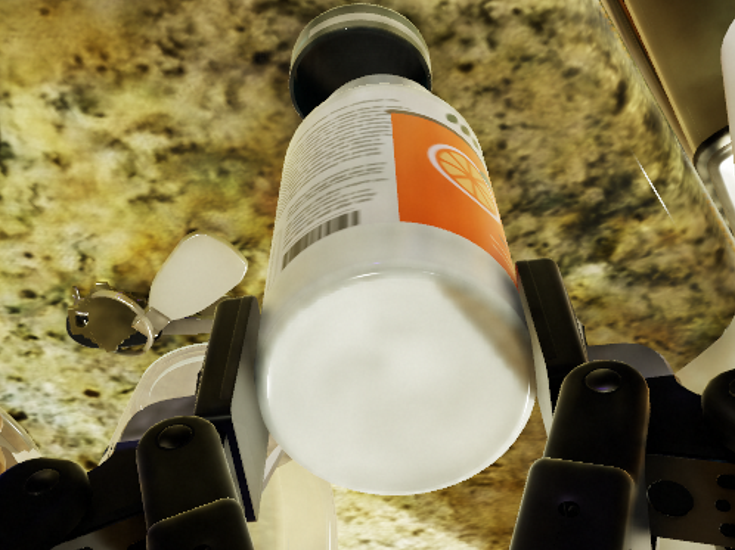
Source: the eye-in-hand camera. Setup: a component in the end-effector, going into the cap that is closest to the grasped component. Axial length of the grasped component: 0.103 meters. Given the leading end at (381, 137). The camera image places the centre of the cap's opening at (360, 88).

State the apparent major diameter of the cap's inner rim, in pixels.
135
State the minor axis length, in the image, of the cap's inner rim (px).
110
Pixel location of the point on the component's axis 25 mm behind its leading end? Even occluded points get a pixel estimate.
(384, 180)
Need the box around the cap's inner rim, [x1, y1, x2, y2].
[293, 30, 427, 141]
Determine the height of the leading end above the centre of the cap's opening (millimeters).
12.0
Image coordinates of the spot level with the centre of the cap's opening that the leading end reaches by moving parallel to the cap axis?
(381, 111)
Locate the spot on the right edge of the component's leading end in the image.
(449, 136)
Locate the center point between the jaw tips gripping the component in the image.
(392, 313)
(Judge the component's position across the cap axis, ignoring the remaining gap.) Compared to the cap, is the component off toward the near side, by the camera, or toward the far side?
Toward the far side, 7.9 mm.
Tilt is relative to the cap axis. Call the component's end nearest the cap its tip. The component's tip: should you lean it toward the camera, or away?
toward
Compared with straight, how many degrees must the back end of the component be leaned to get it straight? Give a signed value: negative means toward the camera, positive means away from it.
+12°
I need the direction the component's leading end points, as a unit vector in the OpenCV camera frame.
[0.01, -0.36, 0.93]
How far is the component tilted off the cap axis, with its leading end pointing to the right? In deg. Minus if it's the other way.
-1
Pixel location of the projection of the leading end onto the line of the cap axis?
(360, 113)
